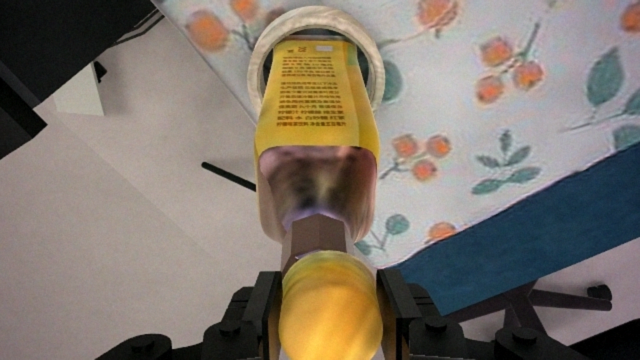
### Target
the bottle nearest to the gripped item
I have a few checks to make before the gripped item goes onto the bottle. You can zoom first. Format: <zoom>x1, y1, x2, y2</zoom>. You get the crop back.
<zoom>180, 160, 380, 360</zoom>
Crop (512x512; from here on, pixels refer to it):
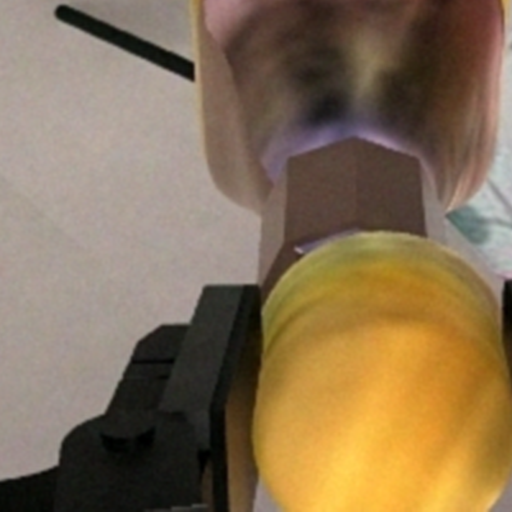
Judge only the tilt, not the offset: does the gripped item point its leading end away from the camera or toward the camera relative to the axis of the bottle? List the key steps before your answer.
If it were straight, the gripped item would be seen about 46° from end-on
It's seen about 30° from end-on
Its tail end leans 46 - 30 = 16° toward the camera, so its leading end points away from the camera
=> away
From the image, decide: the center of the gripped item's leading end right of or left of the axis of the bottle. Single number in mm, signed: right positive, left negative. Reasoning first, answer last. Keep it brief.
Leading end at (382, 344), bottle at (354, 295)
Gap along the axis ≈ 9.2 mm
Pushed straight on, it lands at (380, 295)
Its miss has a component of 25.8 px right
Scale that way ≈ 7.3 px/mm
Offset = 25.8 / 7.3 = 3.5 mm
=> 3.5
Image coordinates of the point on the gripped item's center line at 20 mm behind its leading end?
(386, 434)
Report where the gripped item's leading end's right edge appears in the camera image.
(507, 341)
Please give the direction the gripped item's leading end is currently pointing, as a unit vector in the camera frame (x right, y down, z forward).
[0.00, -0.28, 0.96]
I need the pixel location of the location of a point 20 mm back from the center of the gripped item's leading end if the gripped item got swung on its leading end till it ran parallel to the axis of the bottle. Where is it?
(388, 472)
